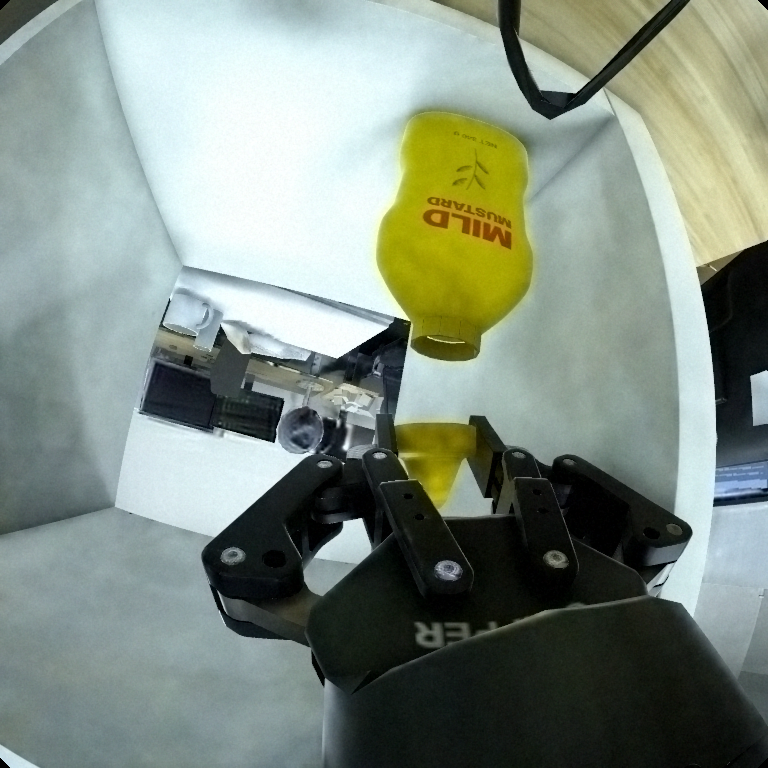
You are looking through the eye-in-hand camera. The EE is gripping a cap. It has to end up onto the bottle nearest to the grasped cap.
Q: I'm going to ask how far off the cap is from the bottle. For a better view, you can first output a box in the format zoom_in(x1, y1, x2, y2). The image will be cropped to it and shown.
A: zoom_in(310, 300, 590, 580)
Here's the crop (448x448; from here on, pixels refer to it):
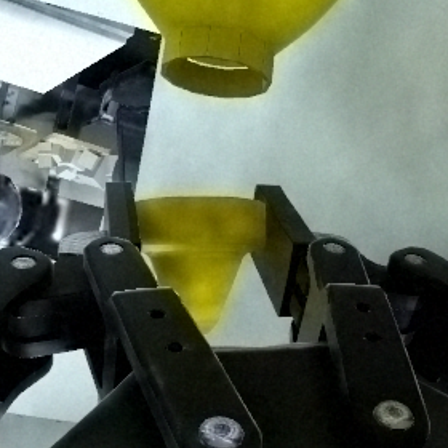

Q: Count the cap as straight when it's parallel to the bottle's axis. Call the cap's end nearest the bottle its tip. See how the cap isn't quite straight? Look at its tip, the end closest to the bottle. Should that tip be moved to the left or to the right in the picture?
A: Right

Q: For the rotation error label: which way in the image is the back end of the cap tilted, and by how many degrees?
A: Right, 8.8°

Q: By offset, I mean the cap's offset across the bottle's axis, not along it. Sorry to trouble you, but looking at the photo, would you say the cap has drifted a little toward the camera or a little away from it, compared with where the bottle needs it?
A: away

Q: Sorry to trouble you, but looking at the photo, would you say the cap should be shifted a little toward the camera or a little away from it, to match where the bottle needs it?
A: toward
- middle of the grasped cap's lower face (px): [196, 206]
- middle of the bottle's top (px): [215, 79]
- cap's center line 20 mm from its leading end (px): [196, 278]
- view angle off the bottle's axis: 69.1°
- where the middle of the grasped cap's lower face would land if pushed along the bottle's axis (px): [214, 82]
